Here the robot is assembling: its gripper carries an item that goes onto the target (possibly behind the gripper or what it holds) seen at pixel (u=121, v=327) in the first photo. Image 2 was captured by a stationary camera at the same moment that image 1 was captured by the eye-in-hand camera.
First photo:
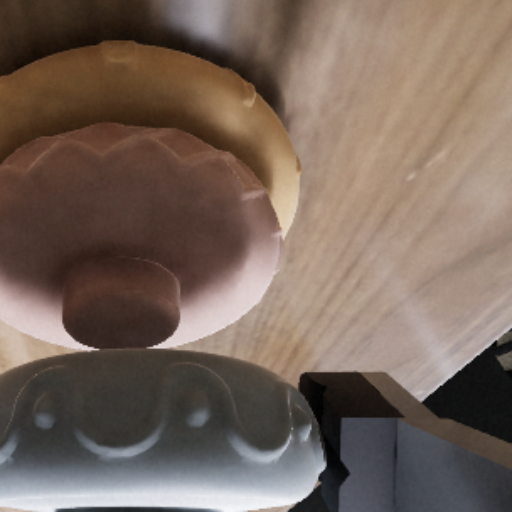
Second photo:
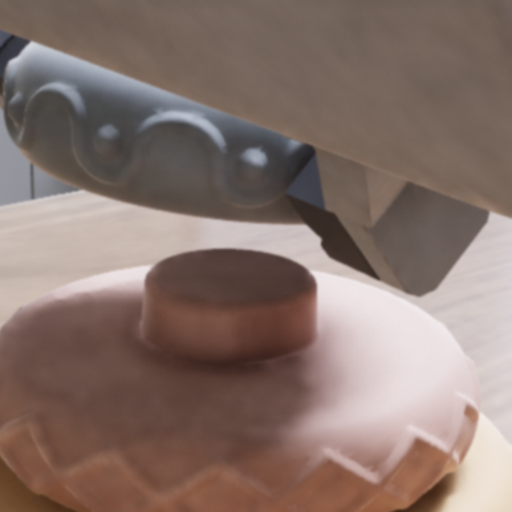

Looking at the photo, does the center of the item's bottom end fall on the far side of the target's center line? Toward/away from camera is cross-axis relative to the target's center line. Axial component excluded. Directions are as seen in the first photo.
No
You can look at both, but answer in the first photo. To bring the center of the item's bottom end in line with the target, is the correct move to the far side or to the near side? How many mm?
Far side, 2.0 mm
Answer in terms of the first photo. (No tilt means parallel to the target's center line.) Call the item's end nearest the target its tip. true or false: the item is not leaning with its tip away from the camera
true
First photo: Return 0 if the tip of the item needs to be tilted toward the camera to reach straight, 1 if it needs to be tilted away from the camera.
1
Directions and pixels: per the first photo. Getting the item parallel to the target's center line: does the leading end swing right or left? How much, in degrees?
Left, 1°
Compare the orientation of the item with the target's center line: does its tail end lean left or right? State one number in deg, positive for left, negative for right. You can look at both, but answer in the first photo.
1
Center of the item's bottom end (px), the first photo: (137, 392)
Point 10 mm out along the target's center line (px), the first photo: (121, 373)
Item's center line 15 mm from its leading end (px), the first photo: (138, 488)
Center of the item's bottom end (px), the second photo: (209, 176)
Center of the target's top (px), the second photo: (231, 273)
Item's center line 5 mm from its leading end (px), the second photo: (214, 143)
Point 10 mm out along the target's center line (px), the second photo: (233, 209)
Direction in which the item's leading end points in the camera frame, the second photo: [-0.14, 0.93, 0.34]
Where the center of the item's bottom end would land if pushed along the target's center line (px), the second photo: (207, 270)
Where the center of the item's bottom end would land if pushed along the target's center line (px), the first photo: (135, 322)
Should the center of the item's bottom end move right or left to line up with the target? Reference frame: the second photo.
Right
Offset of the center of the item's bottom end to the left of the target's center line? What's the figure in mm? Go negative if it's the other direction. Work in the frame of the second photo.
3.5
